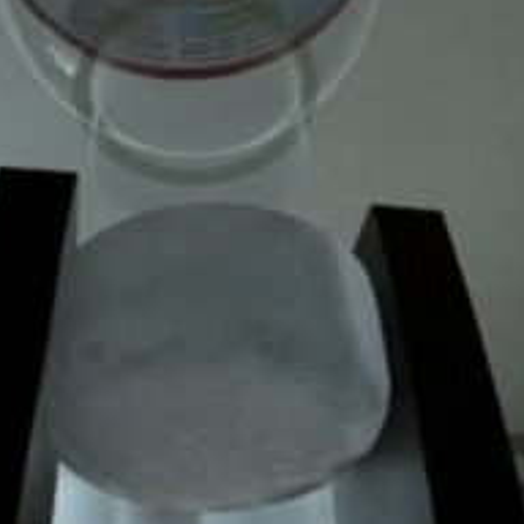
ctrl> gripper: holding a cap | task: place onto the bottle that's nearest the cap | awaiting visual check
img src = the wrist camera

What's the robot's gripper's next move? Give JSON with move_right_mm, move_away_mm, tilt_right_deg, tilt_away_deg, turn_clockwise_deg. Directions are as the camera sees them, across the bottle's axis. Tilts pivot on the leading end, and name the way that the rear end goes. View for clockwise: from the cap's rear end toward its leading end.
{"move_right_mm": -0.3, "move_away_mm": -1.6, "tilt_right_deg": 1, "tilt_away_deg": 5, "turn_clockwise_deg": 0}
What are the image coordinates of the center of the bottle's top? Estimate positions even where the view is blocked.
(198, 155)
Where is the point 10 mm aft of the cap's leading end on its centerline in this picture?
(212, 422)
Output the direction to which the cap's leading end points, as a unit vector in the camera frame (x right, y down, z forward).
[0.00, -0.67, 0.74]
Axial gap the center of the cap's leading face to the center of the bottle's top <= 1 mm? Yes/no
no
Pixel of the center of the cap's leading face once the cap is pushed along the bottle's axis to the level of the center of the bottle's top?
(202, 166)
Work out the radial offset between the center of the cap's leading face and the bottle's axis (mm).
1.6
